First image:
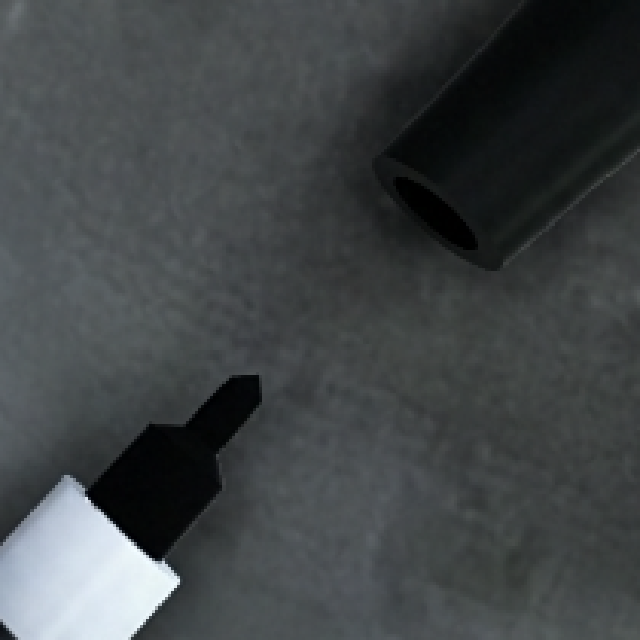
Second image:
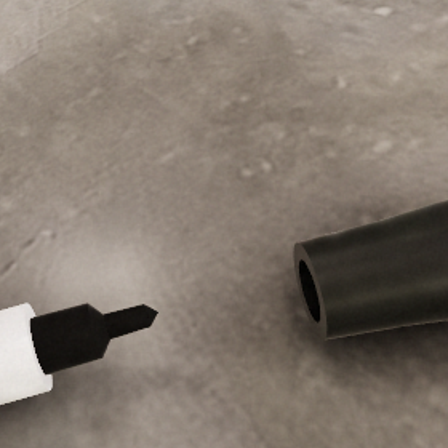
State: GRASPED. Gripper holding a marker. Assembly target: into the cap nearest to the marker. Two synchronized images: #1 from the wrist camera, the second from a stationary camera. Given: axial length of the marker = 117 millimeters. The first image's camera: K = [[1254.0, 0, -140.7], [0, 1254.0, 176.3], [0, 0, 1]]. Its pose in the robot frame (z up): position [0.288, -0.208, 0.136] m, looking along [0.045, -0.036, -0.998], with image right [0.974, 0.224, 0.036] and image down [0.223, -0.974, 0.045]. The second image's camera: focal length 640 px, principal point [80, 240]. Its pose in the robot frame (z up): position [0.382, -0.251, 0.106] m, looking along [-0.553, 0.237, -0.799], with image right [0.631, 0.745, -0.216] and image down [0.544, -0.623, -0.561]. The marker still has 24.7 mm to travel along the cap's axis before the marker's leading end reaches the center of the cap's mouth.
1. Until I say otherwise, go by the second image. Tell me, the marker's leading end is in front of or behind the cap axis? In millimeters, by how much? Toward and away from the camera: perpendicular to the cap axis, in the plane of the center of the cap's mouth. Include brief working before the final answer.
The second image: leading end at [158, 312], cap at [309, 290]
The first image: leading end at [259, 374], cap at [435, 213]
Let g be the gap along the axis, d the offset away from the second image's camera, and s the offset downward in the second image
s ≈ -1.9 mm
In the second image it looks 23.9 mm out along the axis: 0.98 g + 0.2 d = 23.9
In the first image it looks -0.3 mm across the axis (down is positive): -0.77 d + 0.64 s = -0.3
Solving: g = 24.6 mm, d = -1.2 mm
Answer: in front, 1.2 mm
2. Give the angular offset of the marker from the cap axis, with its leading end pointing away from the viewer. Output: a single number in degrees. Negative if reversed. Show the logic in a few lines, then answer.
Leading end at [158, 312]
20 mm back along its center line: [44, 344]
If it were straight, that would be at [43, 337]
The difference has a component of 1.2 px toward the viewer
At about 1.21 px/mm, that's 1.2 / 1.21 = 1.0 mm
Its rear end leans asin(1.0 / 20) = 3° that way, so its leading end points away from the viewer
Answer: 3
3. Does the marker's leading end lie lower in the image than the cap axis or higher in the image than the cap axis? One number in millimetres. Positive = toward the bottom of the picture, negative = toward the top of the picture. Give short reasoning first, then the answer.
Leading end at [158, 312], cap at [309, 290]
Gap along the axis ≈ 24.7 mm
Pushed straight in, it lands at [307, 278]
Its miss has a component of 12.0 px toward the top of the picture
Scale that way ≈ 6.2 px/mm
Offset = 12.0 / 6.2 = 1.9 mm
Answer: -1.9
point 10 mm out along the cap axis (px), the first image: [364, 280]
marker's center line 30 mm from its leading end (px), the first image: [62, 592]
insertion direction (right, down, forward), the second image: [0.97, -0.23, -0.12]
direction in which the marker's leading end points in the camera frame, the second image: [0.96, -0.28, -0.06]
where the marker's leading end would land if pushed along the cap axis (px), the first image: [437, 206]
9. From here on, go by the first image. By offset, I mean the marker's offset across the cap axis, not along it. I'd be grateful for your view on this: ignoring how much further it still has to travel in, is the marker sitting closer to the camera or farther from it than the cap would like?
closer
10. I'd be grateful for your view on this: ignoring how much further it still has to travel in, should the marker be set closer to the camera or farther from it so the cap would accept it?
farther
